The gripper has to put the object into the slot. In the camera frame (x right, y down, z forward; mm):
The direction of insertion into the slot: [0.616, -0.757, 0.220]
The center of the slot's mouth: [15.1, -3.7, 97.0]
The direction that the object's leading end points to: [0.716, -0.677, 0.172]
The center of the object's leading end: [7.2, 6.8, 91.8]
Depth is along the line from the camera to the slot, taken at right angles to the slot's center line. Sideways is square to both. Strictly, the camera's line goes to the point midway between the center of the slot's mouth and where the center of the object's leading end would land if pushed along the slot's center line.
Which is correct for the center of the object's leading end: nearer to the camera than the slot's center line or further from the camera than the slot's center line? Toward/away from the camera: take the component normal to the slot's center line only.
nearer
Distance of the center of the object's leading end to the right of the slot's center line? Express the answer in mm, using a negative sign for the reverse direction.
+0.7
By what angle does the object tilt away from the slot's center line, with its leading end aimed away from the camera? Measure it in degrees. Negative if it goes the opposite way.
-2
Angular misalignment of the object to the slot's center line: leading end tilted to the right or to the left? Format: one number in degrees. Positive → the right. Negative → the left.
+8
